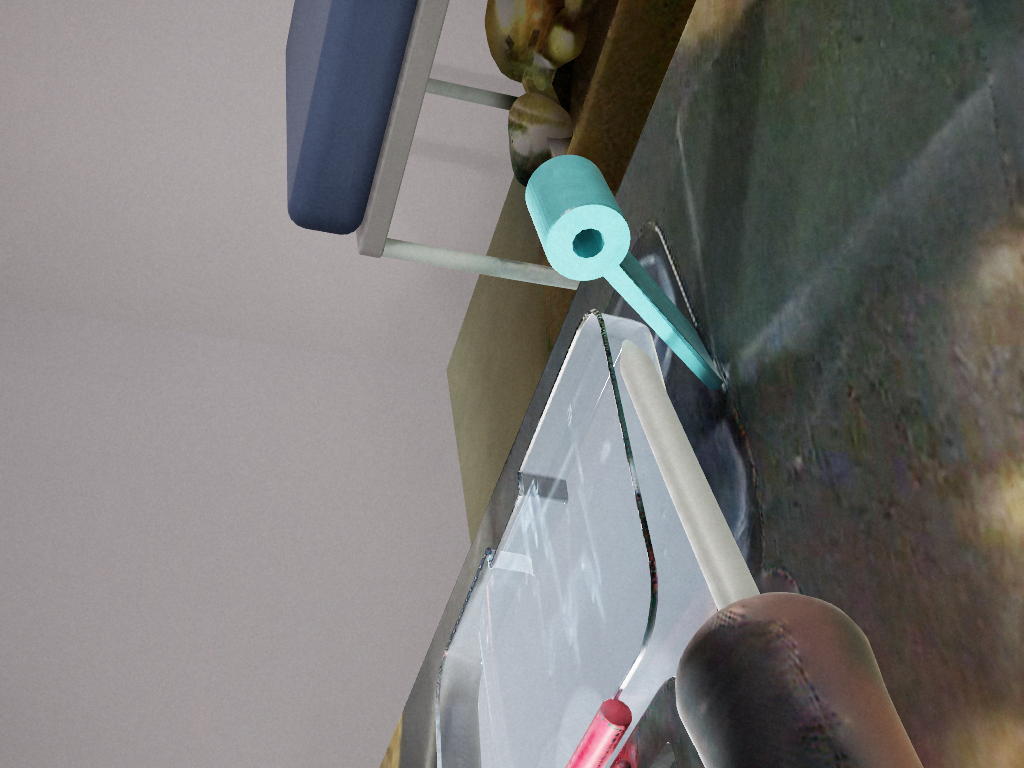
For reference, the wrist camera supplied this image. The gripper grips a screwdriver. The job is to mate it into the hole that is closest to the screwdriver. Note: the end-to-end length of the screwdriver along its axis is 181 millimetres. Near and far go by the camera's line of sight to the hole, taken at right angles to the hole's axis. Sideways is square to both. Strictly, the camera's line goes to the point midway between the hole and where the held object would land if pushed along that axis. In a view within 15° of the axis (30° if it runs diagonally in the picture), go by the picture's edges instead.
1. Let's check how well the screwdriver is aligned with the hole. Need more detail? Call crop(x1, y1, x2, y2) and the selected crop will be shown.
crop(450, 90, 800, 440)
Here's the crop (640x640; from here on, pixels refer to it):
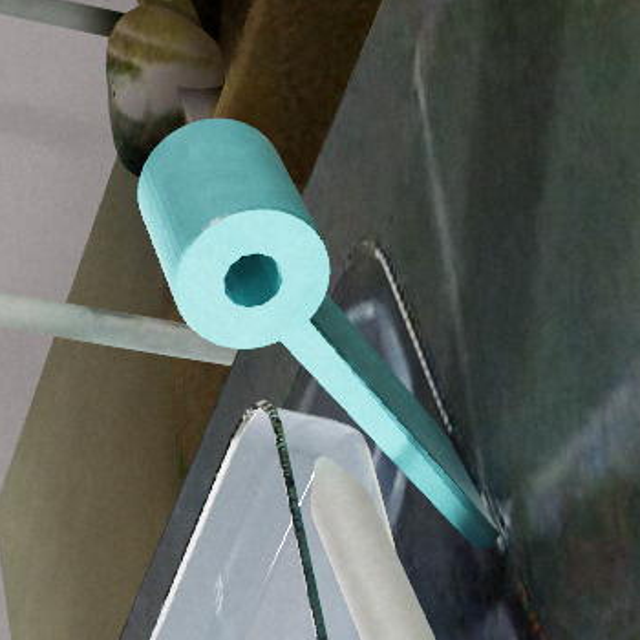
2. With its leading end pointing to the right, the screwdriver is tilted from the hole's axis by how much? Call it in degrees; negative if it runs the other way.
1
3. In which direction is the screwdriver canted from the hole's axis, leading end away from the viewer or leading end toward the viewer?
away
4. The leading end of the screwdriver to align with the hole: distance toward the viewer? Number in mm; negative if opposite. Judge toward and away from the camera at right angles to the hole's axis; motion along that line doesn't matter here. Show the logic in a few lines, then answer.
Leading end at x=322, y=463, hole at x=253, y=280
Gap along the axis ≈ 40.7 mm
Pushed straight in, it lands at x=232, y=260
Its miss has a component of 26.7 px toward the viewer
Scale that way ≈ 7.87 px/mm
Offset = 26.7 / 7.87 = 3.4 mm
So: -3.4
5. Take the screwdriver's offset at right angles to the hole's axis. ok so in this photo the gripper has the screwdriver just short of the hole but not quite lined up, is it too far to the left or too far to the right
too far to the left
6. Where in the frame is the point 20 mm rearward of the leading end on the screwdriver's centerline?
x=368, y=574
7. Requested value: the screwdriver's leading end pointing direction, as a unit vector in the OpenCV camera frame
[-0.12, -0.51, 0.85]
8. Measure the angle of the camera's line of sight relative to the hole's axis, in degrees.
31
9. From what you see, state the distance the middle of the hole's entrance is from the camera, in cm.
24.4 cm
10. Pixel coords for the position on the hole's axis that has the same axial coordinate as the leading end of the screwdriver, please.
x=345, y=484
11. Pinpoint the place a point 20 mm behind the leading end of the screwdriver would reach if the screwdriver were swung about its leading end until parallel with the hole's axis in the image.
x=378, y=588
